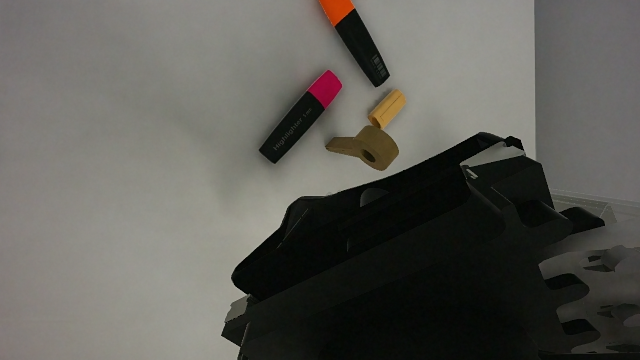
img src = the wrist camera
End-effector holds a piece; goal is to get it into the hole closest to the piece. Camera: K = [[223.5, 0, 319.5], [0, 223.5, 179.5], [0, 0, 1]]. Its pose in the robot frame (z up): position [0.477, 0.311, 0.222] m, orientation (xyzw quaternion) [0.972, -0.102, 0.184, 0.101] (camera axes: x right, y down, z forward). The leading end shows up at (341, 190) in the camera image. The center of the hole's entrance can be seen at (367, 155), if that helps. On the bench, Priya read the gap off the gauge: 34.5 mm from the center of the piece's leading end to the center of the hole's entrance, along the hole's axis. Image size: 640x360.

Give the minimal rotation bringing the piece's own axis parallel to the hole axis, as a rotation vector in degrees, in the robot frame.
[3, -4, 5]

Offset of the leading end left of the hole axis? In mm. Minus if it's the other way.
-2.4

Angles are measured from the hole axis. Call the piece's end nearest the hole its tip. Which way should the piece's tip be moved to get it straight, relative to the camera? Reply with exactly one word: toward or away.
toward

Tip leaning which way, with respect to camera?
Away from the camera.

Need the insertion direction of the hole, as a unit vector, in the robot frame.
[0.83, 0.56, 0.00]

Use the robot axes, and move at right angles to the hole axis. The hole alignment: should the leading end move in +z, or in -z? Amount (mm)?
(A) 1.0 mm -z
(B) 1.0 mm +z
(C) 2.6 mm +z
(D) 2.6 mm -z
D

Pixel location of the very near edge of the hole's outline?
(370, 153)

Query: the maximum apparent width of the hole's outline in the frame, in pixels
19 px

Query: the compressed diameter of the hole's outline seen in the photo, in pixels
7 px

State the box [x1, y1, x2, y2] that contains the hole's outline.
[360, 148, 375, 162]

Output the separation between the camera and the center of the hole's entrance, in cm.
17.9 cm

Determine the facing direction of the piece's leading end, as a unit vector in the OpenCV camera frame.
[0.68, -0.69, 0.26]

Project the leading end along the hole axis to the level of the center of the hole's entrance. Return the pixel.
(370, 157)

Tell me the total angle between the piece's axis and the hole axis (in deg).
7°
